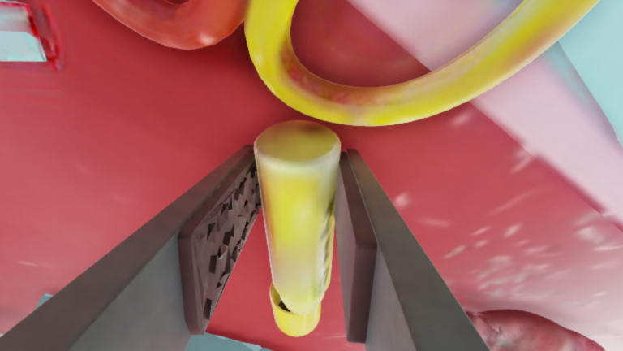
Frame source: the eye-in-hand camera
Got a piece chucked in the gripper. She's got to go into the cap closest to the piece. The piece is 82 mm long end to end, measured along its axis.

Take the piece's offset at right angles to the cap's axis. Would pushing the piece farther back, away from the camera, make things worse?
No

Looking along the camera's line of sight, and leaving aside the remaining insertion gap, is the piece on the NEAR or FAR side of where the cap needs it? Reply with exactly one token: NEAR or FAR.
NEAR

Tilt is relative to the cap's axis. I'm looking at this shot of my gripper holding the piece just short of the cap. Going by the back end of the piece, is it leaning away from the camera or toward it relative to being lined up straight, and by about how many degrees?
Away from the camera, 3.7°

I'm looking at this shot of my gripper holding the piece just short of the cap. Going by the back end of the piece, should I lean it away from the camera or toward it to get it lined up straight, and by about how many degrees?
Toward the camera, 3.7°

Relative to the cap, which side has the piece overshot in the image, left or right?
Right

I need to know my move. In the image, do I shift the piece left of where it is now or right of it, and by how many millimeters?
Left of it, 2.8 mm

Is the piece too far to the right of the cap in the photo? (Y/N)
Y
